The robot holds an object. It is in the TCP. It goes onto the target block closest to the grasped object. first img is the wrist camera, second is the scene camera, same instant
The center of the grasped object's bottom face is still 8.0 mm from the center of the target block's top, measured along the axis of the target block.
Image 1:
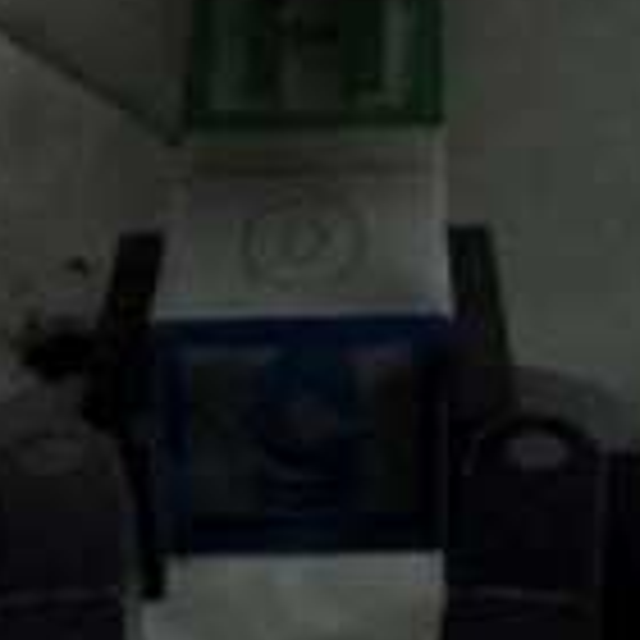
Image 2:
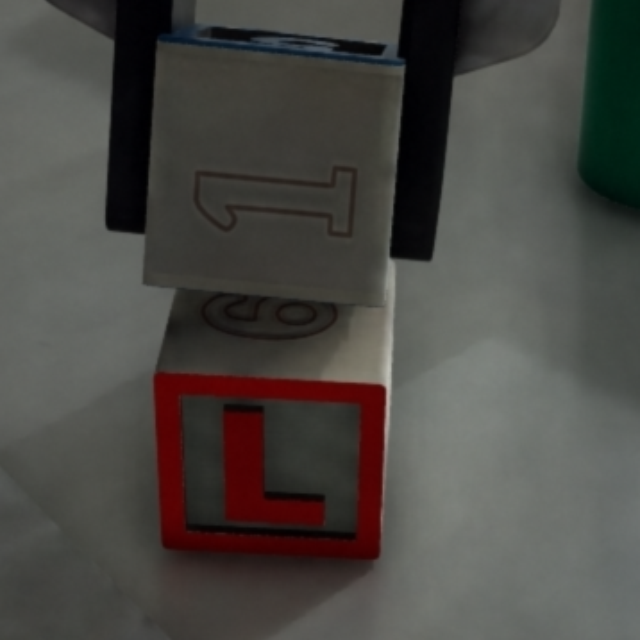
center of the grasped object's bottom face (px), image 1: [311, 291]
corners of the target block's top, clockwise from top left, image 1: [176, 132], [445, 129], [444, 295], [206, 295]
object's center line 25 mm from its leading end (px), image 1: [307, 420]
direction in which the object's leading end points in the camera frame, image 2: [-0.10, 0.97, 0.21]
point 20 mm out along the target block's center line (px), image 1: [311, 361]

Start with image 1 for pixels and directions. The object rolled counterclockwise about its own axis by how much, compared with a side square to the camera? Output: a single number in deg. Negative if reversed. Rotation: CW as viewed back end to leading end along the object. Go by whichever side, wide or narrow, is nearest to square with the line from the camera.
3.7
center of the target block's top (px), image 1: [318, 218]
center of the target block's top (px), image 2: [280, 312]
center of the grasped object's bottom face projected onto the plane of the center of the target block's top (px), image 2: [273, 325]
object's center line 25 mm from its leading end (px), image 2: [289, 78]

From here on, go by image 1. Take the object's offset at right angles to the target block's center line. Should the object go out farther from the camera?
No

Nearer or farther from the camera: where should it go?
nearer

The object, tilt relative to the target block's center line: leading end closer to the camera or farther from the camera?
farther

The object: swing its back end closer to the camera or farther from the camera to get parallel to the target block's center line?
farther
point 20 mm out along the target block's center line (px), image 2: [281, 179]
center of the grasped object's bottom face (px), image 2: [273, 273]
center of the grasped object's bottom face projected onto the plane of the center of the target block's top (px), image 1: [314, 236]
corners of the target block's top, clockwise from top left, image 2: [184, 245], [396, 257], [387, 384], [151, 372]

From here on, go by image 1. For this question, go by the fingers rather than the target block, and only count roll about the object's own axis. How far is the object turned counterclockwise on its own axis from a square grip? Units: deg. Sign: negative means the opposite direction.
-0.3

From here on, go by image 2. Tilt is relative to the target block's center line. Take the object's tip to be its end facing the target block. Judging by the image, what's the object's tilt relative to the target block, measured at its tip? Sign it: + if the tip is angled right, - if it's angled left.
-4.4°
